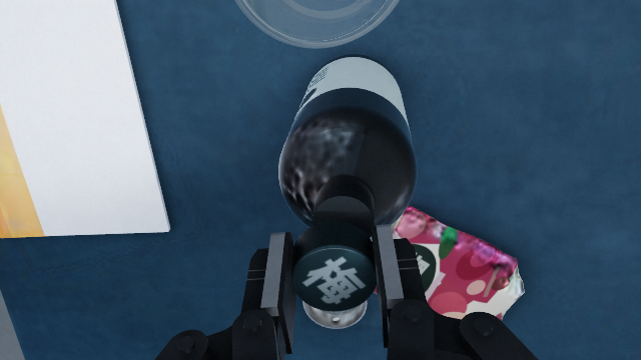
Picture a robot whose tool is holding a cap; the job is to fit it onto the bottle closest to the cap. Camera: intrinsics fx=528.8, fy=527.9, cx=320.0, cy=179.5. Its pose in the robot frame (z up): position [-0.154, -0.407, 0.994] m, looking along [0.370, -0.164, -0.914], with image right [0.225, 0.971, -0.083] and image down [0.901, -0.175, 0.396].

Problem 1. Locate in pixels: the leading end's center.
(333, 254)

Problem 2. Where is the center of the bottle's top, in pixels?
(342, 224)

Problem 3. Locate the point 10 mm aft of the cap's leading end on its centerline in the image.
(334, 271)

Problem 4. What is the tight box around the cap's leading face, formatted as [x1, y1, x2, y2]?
[293, 220, 374, 285]

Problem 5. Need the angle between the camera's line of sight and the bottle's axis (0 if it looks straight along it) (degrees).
28

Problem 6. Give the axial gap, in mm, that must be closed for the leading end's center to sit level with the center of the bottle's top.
13.0 mm

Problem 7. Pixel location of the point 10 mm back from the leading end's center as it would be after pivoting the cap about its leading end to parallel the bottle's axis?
(332, 269)

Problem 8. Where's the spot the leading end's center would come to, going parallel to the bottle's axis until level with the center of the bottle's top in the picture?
(335, 236)

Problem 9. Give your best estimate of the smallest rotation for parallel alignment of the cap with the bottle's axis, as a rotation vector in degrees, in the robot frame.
[2, -8, 0]

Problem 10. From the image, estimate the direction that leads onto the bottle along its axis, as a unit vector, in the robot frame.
[0.00, 0.00, -1.00]

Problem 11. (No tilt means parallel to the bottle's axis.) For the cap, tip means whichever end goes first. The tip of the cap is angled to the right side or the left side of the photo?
It is angled to the left side.

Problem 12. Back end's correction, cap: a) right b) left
b

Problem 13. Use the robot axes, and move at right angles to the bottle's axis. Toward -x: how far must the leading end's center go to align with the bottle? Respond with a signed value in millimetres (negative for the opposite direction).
4.8

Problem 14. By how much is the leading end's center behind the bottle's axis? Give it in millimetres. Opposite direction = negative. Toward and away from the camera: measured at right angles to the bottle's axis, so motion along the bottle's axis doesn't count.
5.7

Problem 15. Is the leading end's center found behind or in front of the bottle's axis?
behind

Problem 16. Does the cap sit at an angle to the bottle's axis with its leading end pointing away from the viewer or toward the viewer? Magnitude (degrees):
6° toward

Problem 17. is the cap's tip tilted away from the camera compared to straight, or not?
no
